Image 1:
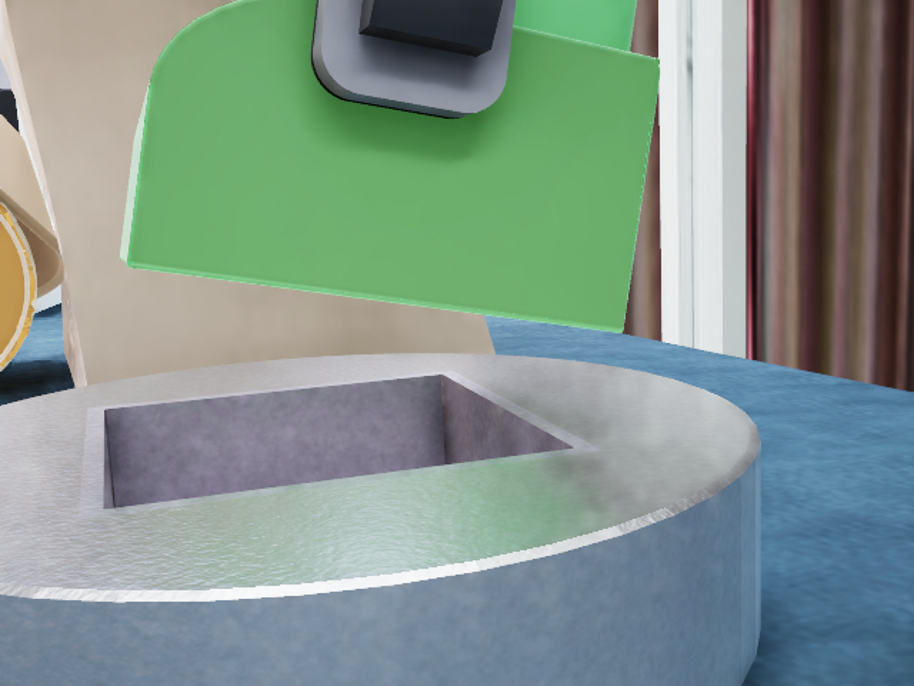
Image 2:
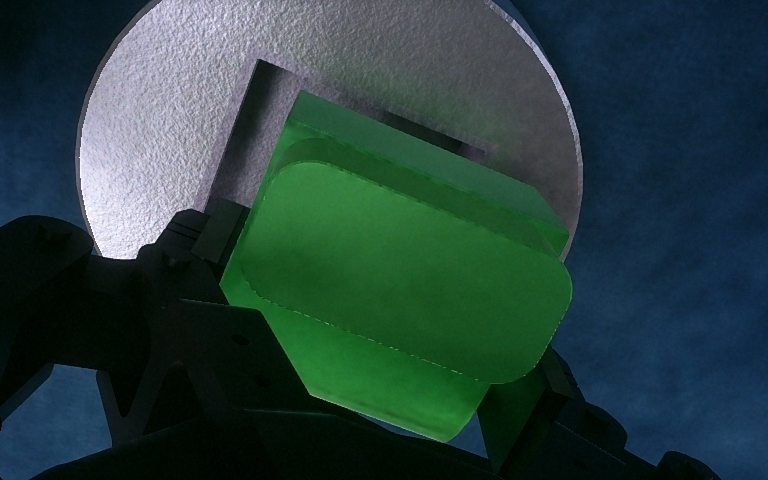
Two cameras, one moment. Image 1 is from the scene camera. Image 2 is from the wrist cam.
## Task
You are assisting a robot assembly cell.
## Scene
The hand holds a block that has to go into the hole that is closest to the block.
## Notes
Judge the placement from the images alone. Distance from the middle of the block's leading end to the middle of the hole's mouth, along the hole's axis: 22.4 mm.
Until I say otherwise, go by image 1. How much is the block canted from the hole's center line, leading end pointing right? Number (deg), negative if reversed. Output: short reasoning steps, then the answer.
Leading end at [340, 292]
20 mm back along its center line: [358, 157]
If it were straight, that would be at [332, 155]
The difference has a component of 26.5 px right
At about 6.84 px/mm, that's 26.5 / 6.84 = 3.9 mm
Its back end leans asin(3.9 / 20) = 11° that way, so its leading end points left
So: -11
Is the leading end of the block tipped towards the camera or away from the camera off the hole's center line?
Towards
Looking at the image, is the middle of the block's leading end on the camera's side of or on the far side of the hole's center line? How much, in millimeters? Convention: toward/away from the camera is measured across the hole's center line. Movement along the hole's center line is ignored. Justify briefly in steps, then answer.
Image 1: leading end at [340, 292], hole at [311, 426]
Image 2: leading end at [370, 251], hole at [329, 205]
Let g be the gap along the axis, d the offset away from image 1's camera, and s the offset to the right in image 1
s ≈ 5.8 mm
In image 1 it looks 19.5 mm out along the axis: 0.97 g + 0.23 d = 19.5
In image 2 it looks 11.8 mm across the axis (right is positive): -0.9 d + 0.43 s = 11.8
Solving: g = 22.6 mm, d = -10.3 mm
So: Camera's side, 10.3 mm
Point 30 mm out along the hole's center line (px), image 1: [299, 239]
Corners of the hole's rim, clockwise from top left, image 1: [104, 409], [442, 374], [575, 448], [103, 509]
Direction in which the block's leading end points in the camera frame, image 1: [-0.14, 0.99, 0.05]
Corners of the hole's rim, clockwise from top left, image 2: [257, 57], [485, 151], [389, 327], [185, 255]
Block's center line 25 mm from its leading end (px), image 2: [372, 289]
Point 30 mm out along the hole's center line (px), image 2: [321, 264]
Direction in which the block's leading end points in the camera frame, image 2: [-0.03, -0.33, 0.95]
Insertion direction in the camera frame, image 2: [0.01, -0.52, 0.86]
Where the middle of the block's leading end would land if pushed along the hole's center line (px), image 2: [372, 208]
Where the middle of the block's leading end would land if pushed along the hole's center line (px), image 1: [349, 438]
